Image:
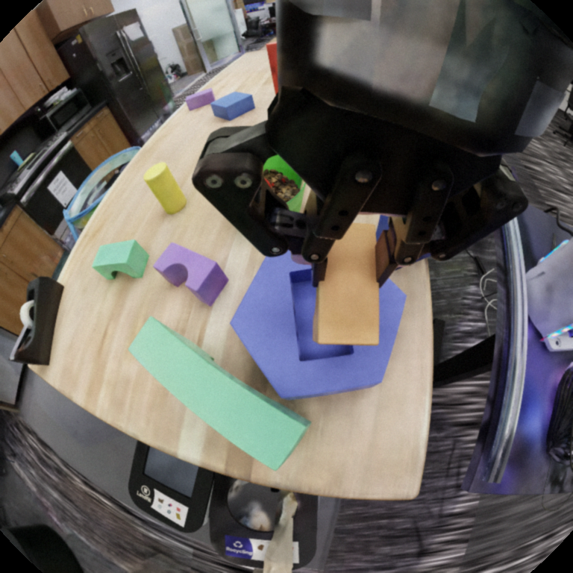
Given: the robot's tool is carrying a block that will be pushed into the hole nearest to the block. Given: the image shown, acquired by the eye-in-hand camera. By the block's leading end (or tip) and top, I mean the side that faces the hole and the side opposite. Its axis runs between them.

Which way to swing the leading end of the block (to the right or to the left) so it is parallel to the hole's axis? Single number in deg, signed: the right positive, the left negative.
8
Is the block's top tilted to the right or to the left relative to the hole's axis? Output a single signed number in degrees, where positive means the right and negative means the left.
8
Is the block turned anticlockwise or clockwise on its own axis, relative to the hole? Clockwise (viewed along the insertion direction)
clockwise
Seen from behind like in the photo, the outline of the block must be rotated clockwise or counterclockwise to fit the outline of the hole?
counterclockwise
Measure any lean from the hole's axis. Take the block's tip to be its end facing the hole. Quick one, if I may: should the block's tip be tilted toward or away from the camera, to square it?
Toward
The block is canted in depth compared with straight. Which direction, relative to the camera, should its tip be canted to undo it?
Toward the camera
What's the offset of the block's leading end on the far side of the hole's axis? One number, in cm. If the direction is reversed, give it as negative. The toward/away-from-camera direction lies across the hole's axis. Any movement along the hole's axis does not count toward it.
0.6
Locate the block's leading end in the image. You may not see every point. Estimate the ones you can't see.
[338, 290]
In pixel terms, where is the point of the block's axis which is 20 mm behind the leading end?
[343, 287]
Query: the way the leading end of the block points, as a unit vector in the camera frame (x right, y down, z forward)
[0.02, 0.14, 0.99]
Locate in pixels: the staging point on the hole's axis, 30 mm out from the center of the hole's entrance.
[318, 294]
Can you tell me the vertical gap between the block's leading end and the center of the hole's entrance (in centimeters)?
2.6
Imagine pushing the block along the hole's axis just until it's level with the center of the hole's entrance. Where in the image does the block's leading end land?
[337, 304]
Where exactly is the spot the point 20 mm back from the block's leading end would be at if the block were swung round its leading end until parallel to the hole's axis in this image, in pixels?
[339, 277]
